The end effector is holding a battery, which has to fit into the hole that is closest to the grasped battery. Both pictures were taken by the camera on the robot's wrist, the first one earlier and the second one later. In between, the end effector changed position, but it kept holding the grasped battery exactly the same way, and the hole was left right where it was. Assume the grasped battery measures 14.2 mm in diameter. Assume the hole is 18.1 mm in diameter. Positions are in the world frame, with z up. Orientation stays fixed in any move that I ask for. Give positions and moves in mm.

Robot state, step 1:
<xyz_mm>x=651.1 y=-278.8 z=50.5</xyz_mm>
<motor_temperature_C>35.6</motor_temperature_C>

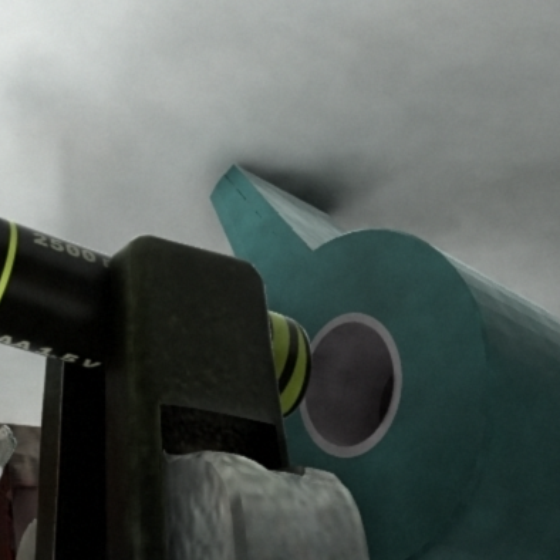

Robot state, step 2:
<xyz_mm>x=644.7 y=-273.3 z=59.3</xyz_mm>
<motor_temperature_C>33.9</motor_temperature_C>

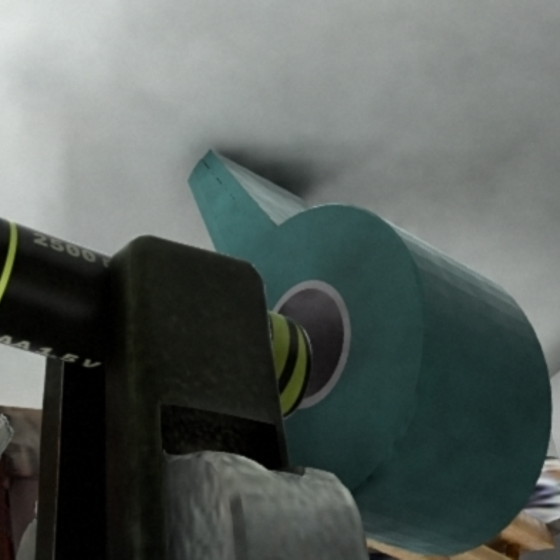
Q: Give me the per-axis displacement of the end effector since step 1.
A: x=-6.4 y=5.5 z=8.8
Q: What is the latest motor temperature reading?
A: 33.9 C
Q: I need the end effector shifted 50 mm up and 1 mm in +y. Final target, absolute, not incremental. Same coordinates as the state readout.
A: x=644.7 y=-272.3 z=109.3
